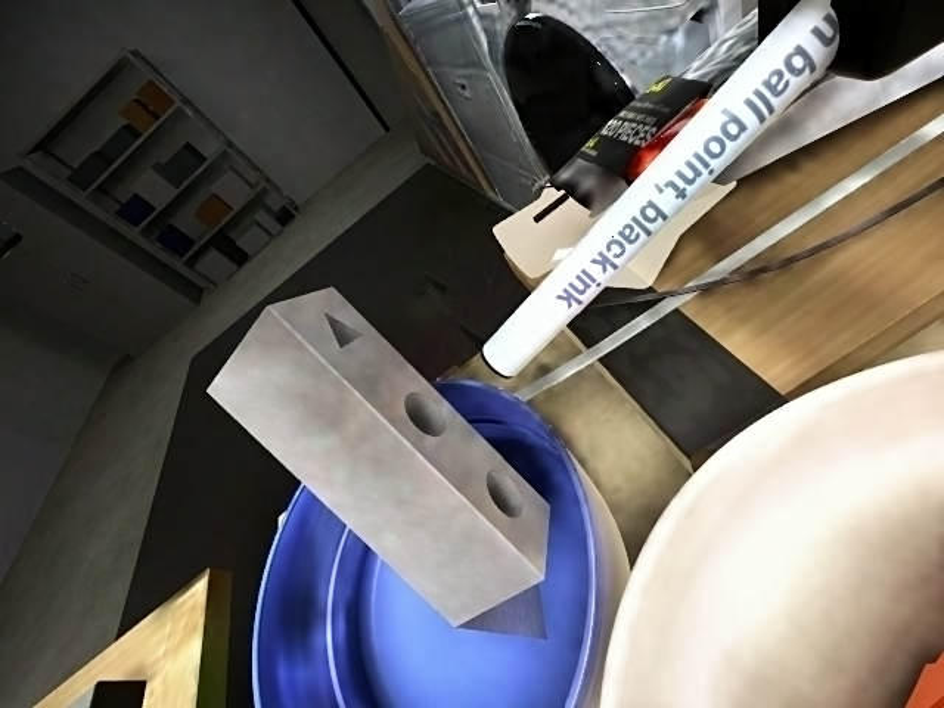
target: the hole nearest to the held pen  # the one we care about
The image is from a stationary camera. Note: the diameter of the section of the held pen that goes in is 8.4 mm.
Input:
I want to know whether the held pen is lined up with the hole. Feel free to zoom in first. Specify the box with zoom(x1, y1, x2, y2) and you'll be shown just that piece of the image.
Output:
zoom(340, 180, 700, 540)
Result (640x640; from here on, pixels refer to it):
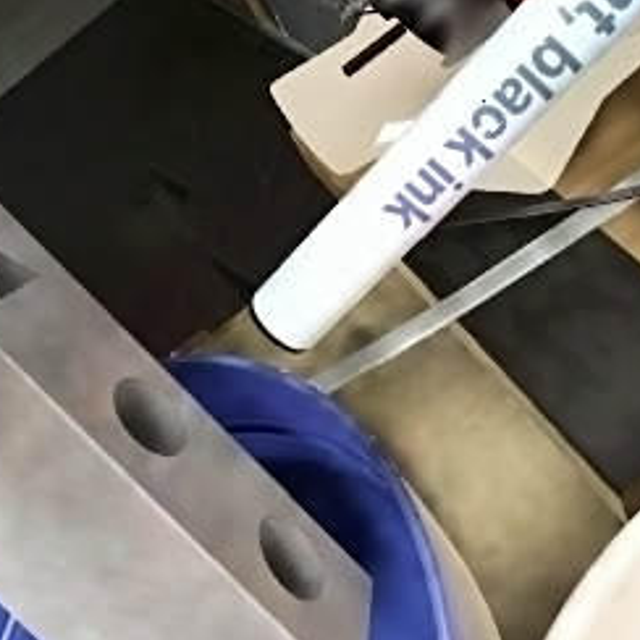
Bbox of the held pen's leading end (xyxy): [245, 300, 304, 358]
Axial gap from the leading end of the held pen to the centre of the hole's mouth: 17 mm
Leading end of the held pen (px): (275, 328)
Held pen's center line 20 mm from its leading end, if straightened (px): (416, 205)
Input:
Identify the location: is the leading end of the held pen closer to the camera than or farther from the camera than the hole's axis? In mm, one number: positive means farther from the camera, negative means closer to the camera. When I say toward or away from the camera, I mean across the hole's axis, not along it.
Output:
+5
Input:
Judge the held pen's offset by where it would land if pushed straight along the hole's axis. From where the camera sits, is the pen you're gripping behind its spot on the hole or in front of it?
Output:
Behind
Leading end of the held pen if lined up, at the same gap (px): (251, 326)
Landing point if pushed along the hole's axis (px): (177, 413)
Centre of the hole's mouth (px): (151, 416)
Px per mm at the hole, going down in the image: 8.8
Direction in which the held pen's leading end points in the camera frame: [-0.62, 0.68, 0.40]
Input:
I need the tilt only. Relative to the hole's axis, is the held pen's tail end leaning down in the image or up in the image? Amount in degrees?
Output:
5° up
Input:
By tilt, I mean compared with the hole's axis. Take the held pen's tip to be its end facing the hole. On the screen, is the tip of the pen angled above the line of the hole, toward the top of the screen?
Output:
No
